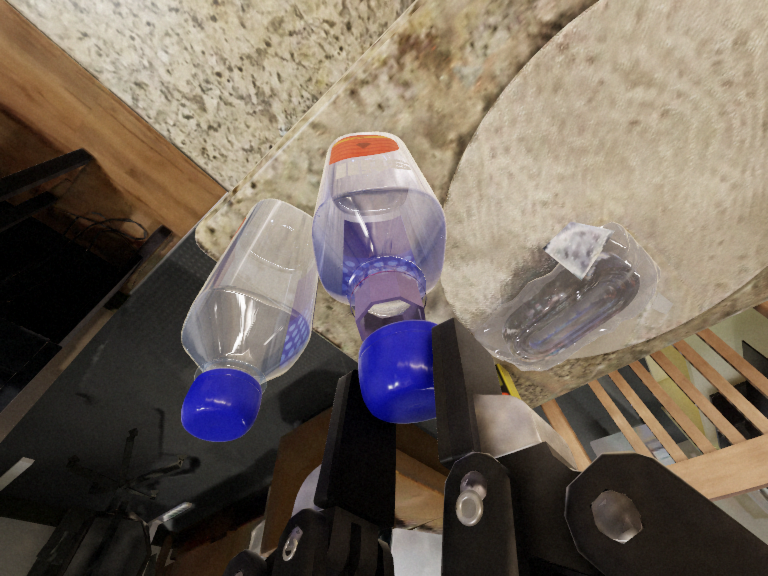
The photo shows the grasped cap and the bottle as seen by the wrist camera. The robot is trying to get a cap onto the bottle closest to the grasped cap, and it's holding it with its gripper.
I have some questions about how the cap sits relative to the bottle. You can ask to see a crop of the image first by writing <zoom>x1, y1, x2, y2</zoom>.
<zoom>300, 240, 490, 430</zoom>
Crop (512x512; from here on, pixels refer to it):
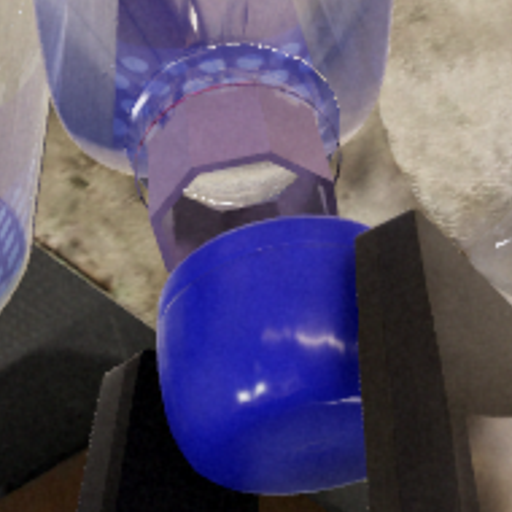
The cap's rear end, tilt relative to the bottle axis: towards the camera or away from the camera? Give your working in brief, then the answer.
If it were straight, the cap would be seen about 48° from end-on
It's seen about 58° from end-on
Its rear end leans 58 - 48 = 10° away from the camera, so its leading end points towards the camera
Final answer: away
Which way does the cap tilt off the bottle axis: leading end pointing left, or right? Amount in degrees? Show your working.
Leading end at (284, 287)
20 mm back along its center line: (314, 446)
If it were straight, that would be at (311, 429)
The difference has a component of 1.1 px right
At about 9.48 px/mm, that's 1.1 / 9.48 = 0.1 mm
Its rear end leans asin(0.1 / 20) = 0° that way
Final answer: 0°
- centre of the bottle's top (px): (247, 229)
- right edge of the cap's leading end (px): (409, 265)
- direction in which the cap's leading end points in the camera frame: [-0.12, -0.73, 0.68]
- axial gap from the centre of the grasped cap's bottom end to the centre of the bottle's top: 12.4 mm
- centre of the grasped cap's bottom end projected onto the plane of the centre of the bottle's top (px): (271, 219)
